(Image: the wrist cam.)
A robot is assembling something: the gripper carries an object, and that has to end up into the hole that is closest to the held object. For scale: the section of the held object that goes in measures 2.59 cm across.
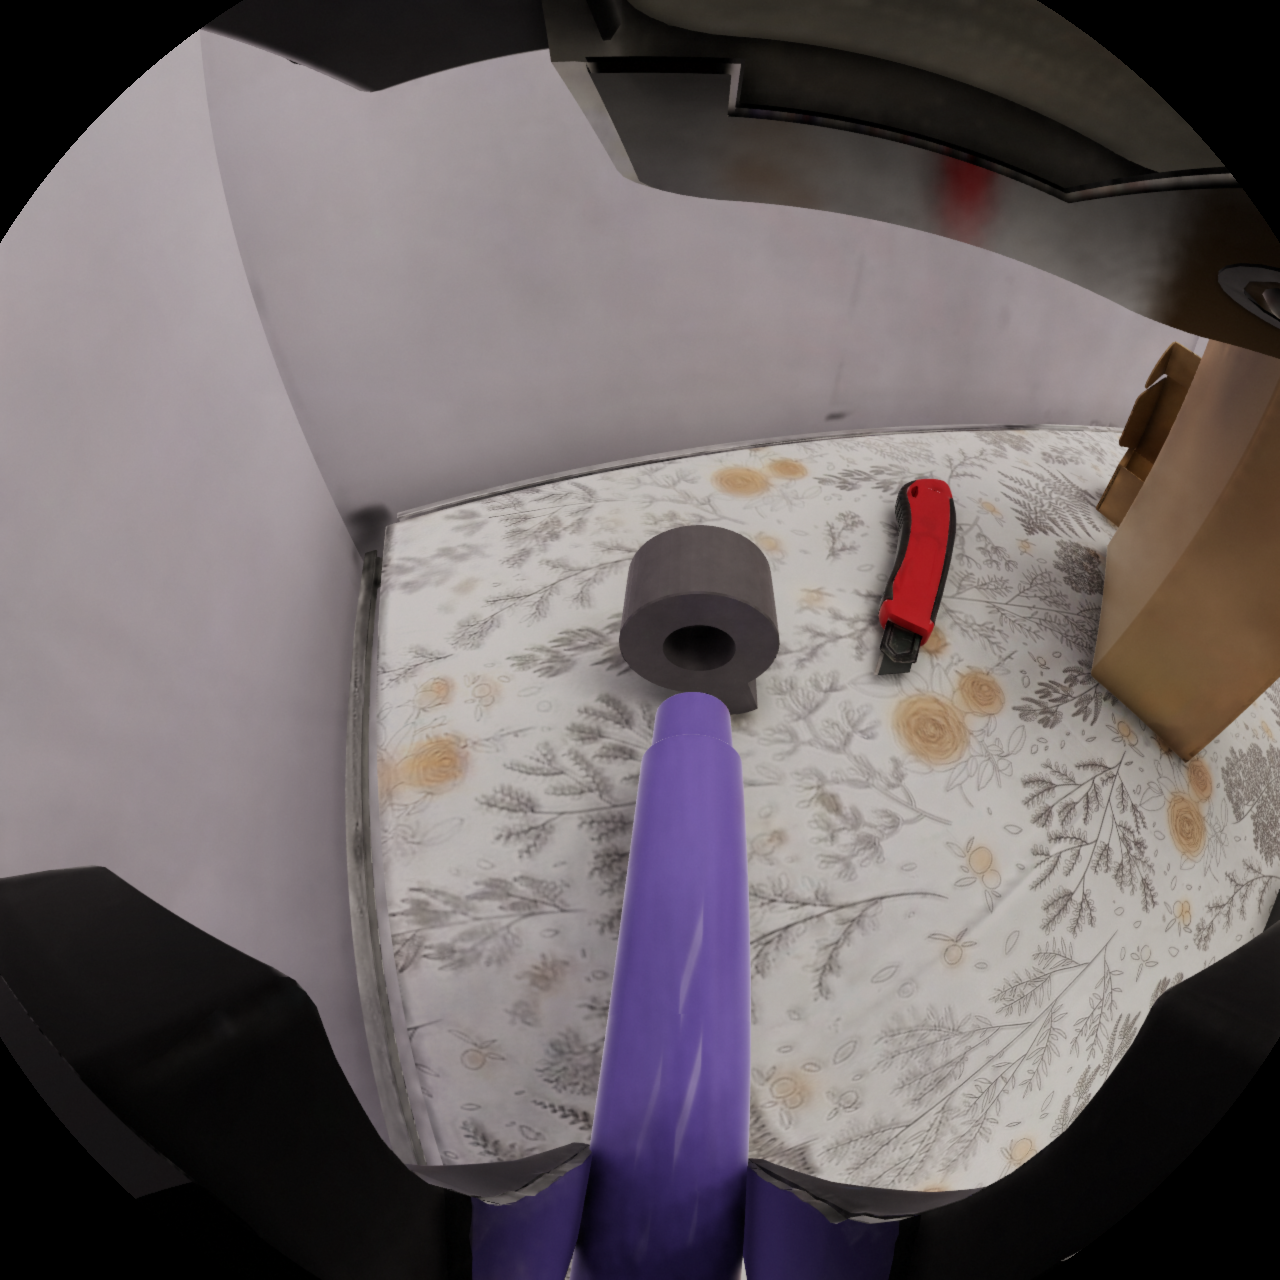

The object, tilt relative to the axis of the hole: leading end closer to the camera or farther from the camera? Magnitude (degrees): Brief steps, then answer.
If it were straight, the object would be seen about 59° from end-on
It's seen about 48° from end-on
Its back end leans 59 - 48 = 11° closer to the camera, so its leading end points farther from the camera
Final answer: Farther, 11°

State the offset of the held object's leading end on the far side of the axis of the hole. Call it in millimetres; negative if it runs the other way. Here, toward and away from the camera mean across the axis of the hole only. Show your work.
Leading end at [692, 716], hole at [699, 649]
Gap along the axis ≈ 28.0 mm
Pushed straight in, it lands at [694, 649]
Its miss has a component of 0.5 px farther from the camera
Scale that way ≈ 1.71 px/mm
Offset = 0.5 / 1.71 = 0.3 mm
Final answer: +0.3

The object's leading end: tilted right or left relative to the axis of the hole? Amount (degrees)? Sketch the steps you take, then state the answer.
Leading end at [692, 716]
50 mm back along its center line: [688, 851]
If it were straight, that would be at [687, 863]
The difference has a component of 0.7 px right
At about 3.59 px/mm, that's 0.7 / 3.59 = 0.2 mm
Its back end leans asin(0.2 / 50) = 0° that way
Final answer: 0°
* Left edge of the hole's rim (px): [662, 648]
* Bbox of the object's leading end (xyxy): [655, 689, 729, 739]
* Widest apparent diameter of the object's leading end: 74 px
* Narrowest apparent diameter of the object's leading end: 49 px
